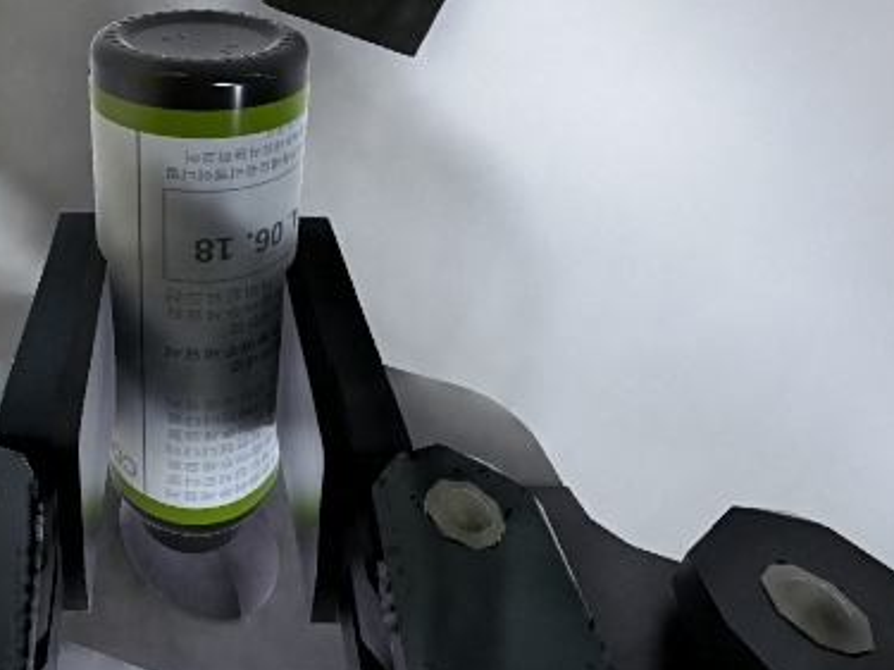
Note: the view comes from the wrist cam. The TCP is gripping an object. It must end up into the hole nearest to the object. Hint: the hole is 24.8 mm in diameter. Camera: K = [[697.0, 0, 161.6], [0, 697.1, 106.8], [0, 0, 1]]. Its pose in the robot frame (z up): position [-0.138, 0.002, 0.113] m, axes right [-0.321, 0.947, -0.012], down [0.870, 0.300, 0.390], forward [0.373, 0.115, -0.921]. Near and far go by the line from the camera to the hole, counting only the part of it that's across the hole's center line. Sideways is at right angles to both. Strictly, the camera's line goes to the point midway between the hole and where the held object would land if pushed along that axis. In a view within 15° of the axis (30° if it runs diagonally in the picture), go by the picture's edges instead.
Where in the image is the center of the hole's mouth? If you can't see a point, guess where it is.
[200, 530]
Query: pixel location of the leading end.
[191, 500]
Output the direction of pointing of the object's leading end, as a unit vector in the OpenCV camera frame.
[0.00, 0.93, 0.38]
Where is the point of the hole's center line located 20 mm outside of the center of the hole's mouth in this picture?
[249, 436]
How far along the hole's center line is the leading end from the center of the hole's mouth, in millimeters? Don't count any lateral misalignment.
5 mm
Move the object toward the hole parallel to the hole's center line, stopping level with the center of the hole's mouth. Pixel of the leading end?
[179, 524]
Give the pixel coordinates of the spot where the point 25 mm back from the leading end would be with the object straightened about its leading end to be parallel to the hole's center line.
[256, 374]
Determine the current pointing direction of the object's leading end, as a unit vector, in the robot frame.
[0.95, 0.33, 0.02]
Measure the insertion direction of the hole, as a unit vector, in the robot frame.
[1.00, 0.00, 0.00]
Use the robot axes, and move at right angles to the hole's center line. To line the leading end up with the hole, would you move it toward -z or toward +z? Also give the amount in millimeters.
0 mm
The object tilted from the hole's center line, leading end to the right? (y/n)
Yes
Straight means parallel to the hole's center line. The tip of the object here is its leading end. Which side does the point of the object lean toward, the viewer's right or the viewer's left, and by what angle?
The viewer's right, 17°
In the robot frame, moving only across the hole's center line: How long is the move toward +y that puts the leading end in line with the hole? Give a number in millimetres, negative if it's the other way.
3
